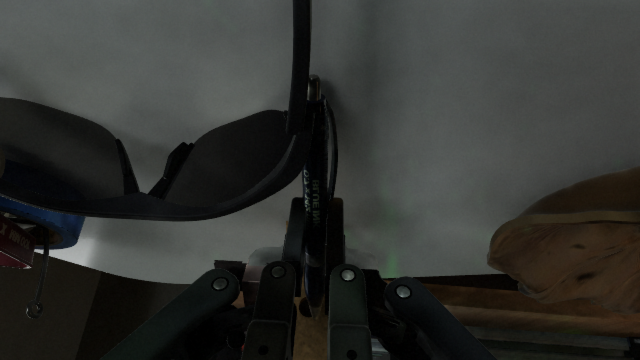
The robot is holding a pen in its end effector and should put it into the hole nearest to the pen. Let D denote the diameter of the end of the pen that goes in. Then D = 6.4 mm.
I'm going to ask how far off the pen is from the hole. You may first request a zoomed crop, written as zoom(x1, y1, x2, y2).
zoom(270, 260, 370, 360)
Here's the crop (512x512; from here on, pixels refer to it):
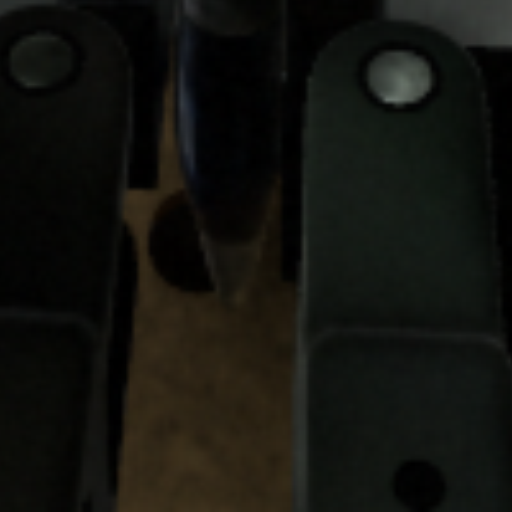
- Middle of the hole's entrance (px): [198, 239]
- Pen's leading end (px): [233, 301]
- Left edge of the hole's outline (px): [146, 239]
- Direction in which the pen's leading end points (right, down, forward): [0.00, 0.78, 0.62]

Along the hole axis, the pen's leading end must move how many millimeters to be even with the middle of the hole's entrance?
Hard to tell from nearly end-on: about 1 to 27 mm. A side view would help.
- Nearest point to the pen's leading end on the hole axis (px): [201, 230]
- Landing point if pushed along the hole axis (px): [230, 309]
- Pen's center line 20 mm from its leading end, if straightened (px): [245, 275]

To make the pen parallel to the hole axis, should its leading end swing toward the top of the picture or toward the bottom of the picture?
Up

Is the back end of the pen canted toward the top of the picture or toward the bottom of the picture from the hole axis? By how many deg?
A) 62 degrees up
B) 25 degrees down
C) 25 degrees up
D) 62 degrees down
C

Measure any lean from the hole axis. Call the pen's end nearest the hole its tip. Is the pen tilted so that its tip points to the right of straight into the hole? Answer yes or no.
yes

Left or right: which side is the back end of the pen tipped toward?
Left

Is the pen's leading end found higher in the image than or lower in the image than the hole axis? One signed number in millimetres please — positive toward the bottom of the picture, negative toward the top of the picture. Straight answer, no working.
+7
